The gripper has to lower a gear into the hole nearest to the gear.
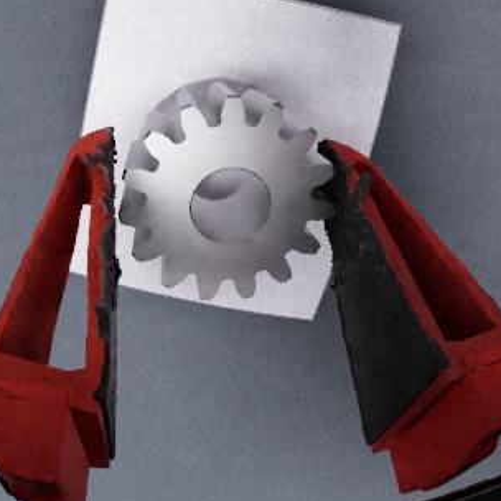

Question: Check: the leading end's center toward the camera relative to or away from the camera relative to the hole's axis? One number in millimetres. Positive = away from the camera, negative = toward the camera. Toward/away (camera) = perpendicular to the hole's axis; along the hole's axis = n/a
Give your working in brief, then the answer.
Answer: Leading end at [215, 170], hole at [219, 159]
Gap along the axis ≈ 16.1 mm
Pushed straight in, it lands at [215, 152]
Its miss has a component of 7.9 px toward the camera
Scale that way ≈ 3.51 px/mm
Offset = 7.9 / 3.51 = 2.3 mm
Final answer: -2.3

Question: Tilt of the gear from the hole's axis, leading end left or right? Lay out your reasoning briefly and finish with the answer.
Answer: Leading end at [215, 170]
20 mm back along its center line: [227, 197]
If it were straight, that would be at [216, 201]
The difference has a component of 10.9 px right
At about 5.02 px/mm, that's 10.9 / 5.02 = 2.2 mm
Its back end leans asin(2.2 / 20) = 6° that way, so its leading end points left
Final answer: left

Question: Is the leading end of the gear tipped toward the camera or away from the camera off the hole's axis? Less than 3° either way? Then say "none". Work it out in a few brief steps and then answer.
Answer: If it were straight, the gear would be seen about 18° from end-on
It's seen about 17° from end-on
Its back end leans 18 - 17 = 1° toward the camera, so its leading end points away from the camera
Final answer: none

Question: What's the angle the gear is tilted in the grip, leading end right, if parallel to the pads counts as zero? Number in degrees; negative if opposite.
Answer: 0

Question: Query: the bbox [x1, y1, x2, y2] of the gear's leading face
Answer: [126, 82, 300, 249]

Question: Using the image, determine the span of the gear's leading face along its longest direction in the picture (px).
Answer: 175 px

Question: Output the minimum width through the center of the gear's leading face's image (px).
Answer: 165 px

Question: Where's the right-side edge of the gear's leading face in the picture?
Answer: [301, 163]

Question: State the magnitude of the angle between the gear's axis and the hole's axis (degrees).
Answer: 7°
